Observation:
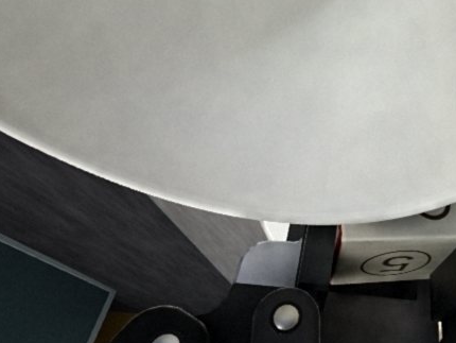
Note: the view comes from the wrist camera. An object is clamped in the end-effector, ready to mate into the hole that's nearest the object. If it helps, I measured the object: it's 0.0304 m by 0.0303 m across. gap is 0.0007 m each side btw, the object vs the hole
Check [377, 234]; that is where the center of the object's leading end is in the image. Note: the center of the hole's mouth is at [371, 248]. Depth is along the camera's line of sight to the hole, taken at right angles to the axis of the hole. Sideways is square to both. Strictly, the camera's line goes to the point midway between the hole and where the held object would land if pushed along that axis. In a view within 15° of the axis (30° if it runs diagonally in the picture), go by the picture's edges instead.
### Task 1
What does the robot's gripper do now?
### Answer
Twist the object 10.0 degrees clockwise, as seen from its tail end. Then slide it straight in.
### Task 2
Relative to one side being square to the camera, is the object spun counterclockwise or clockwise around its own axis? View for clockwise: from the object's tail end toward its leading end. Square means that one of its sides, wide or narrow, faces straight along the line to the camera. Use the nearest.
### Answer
Counterclockwise
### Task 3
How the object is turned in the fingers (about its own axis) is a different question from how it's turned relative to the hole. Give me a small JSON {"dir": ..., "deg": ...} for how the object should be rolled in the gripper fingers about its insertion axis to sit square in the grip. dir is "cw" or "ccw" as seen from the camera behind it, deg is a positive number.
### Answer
{"dir": "cw", "deg": 10.0}
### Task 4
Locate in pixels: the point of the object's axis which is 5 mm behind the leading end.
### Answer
[380, 226]
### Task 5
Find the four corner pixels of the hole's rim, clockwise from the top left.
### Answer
[330, 200], [416, 213], [417, 300], [316, 290]
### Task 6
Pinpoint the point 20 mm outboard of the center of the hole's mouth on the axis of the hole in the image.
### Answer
[383, 221]
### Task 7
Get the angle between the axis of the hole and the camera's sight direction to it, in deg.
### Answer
24.5 degrees
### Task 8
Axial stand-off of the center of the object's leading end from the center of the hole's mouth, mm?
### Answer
11 mm
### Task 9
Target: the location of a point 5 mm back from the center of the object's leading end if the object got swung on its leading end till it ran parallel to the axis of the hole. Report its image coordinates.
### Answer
[380, 227]
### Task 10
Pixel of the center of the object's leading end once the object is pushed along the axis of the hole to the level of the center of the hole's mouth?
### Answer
[370, 247]
